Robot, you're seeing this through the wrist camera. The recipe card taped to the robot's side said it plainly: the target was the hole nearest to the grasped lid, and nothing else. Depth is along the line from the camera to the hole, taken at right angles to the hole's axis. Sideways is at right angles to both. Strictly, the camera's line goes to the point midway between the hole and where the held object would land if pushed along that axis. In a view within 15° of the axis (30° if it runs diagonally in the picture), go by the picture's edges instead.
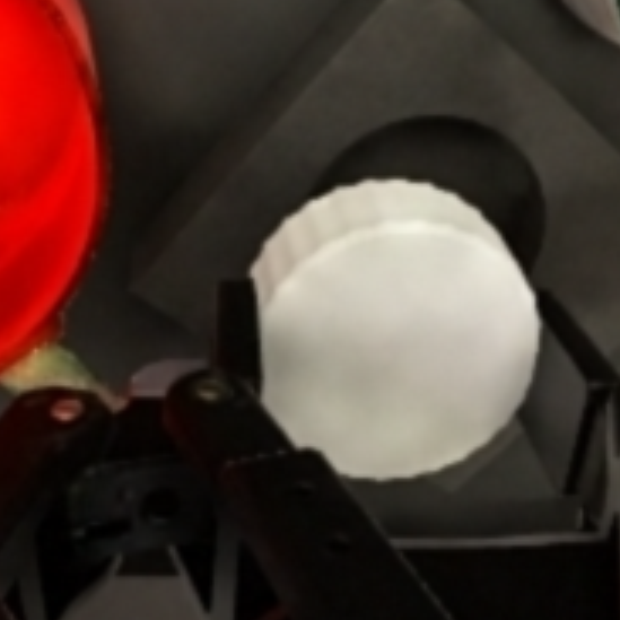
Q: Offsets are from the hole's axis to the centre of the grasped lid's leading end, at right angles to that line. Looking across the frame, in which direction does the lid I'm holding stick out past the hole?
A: To the left.
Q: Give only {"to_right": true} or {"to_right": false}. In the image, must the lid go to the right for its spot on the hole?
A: {"to_right": true}
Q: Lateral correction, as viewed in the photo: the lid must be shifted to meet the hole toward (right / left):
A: Right
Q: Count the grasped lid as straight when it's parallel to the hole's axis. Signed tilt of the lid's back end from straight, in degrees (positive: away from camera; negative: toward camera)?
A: -5°
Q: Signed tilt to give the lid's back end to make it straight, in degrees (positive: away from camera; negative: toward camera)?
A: +5°
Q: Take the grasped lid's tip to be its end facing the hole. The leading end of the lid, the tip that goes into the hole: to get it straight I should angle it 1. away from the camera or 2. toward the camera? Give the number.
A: 2
